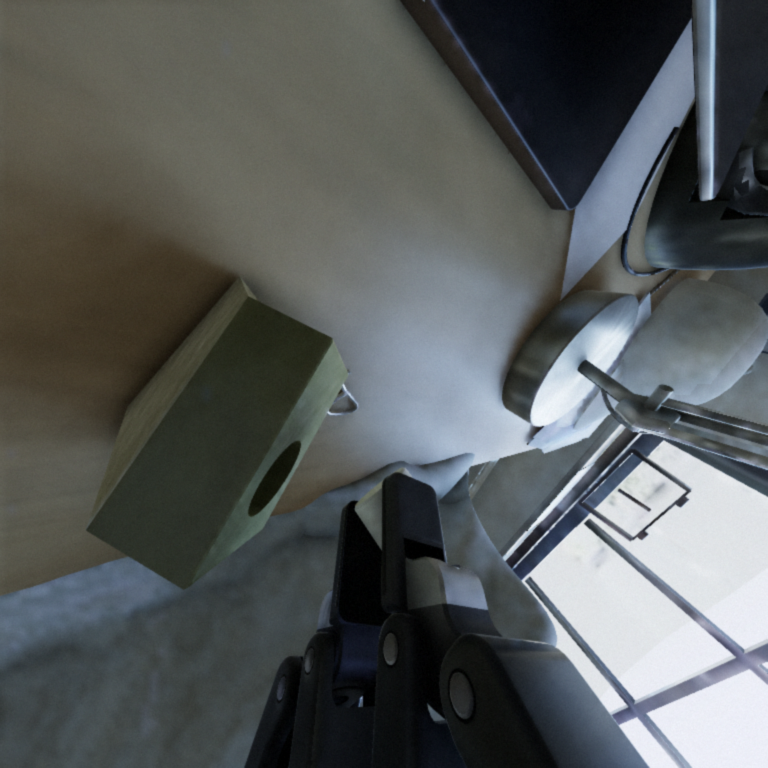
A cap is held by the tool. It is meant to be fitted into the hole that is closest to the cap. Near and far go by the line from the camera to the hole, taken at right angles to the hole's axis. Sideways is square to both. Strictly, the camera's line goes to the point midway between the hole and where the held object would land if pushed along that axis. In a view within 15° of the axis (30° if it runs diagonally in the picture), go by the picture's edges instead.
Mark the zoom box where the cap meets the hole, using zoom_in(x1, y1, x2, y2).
zoom_in(180, 320, 460, 600)
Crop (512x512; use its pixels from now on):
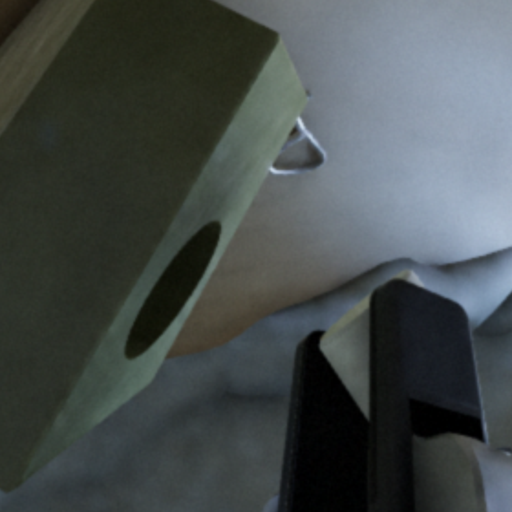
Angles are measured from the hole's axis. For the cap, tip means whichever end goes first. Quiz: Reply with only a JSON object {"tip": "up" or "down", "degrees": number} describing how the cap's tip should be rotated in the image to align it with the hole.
{"tip": "down", "degrees": 26}
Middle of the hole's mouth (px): (178, 286)
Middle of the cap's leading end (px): (364, 303)
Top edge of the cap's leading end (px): (408, 267)
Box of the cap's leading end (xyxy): [317, 267, 410, 343]
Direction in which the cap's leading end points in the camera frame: [-0.60, -0.77, 0.20]
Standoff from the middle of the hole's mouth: 38.3 mm
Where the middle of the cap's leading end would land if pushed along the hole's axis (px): (216, 223)
